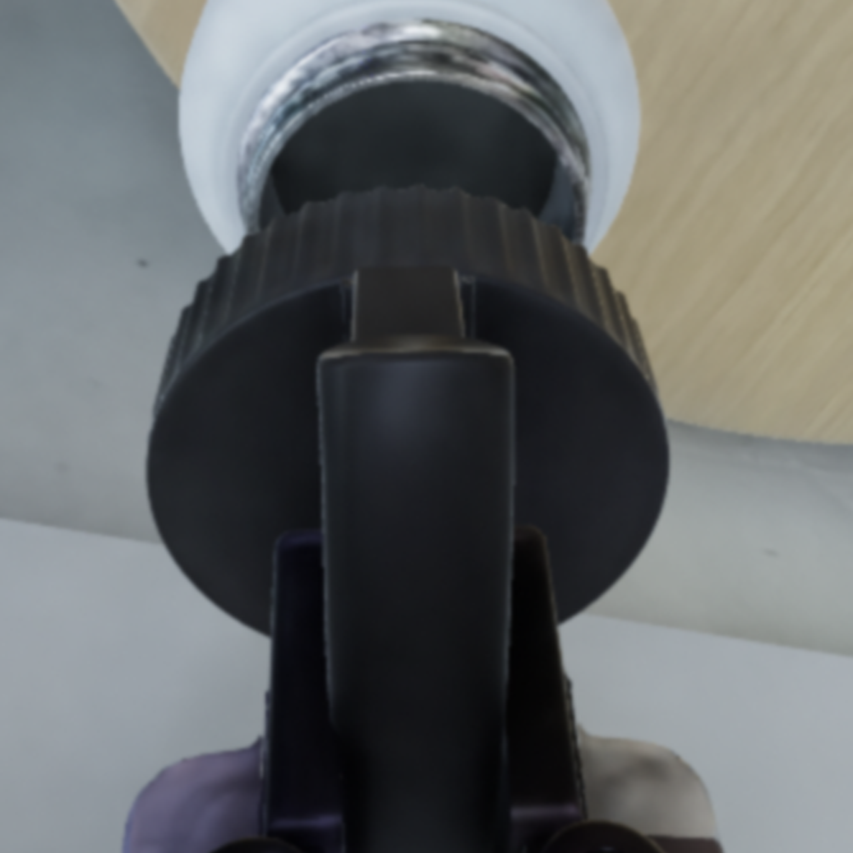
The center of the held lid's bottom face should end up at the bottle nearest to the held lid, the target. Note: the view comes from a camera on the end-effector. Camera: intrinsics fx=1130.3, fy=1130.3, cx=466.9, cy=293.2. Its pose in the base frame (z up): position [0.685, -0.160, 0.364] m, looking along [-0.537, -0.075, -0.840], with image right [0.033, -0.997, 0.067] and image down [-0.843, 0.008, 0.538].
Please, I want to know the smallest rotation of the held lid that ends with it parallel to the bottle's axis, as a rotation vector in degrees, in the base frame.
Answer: [0, 0, 0]
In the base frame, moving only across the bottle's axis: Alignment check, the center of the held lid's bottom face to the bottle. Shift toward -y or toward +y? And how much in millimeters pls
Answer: -y, 2.5 mm
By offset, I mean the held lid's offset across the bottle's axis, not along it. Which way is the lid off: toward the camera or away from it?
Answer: Away from the camera, 6.4 mm.
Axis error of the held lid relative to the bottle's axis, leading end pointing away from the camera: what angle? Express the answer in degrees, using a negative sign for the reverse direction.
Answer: 0
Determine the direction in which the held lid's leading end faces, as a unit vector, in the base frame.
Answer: [0.00, 0.00, -1.00]
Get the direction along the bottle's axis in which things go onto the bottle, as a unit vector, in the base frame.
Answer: [0.00, 0.00, -1.00]
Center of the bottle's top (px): (419, 231)
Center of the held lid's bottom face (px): (409, 395)
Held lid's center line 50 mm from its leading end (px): (418, 681)
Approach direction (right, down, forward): [-0.07, -0.54, 0.84]
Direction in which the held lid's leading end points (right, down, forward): [-0.06, -0.54, 0.84]
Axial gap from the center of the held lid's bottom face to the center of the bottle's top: 36.6 mm
